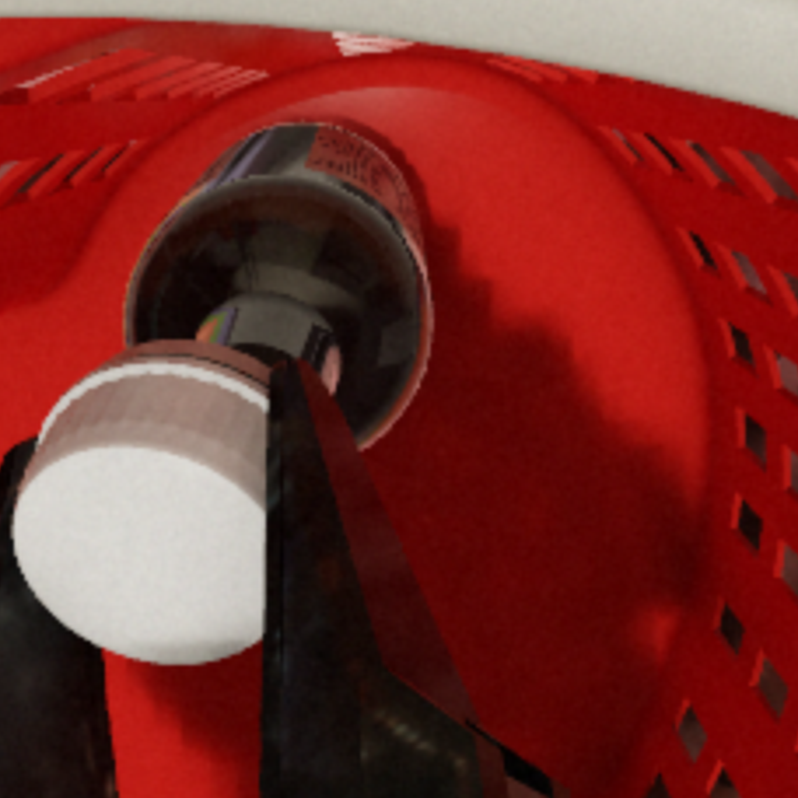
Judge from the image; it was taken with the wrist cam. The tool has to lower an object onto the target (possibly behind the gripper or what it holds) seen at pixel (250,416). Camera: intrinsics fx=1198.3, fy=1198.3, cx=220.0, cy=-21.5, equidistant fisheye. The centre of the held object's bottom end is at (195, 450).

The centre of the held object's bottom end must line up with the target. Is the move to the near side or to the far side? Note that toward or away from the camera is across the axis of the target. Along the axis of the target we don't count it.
far side

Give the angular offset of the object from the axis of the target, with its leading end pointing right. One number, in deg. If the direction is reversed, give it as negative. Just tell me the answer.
+1.4

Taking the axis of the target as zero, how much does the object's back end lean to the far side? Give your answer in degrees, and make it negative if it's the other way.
+11.6

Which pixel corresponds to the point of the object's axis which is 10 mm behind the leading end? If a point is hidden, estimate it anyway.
(165, 521)

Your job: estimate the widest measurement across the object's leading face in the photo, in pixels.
264

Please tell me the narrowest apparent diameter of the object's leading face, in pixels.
209

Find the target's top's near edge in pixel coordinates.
(273, 345)

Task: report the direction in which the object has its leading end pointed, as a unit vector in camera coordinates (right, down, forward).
[0.20, -0.19, 0.96]

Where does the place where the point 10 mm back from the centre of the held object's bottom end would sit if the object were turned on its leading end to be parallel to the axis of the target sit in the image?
(175, 501)

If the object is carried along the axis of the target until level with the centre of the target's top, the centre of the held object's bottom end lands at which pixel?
(217, 392)
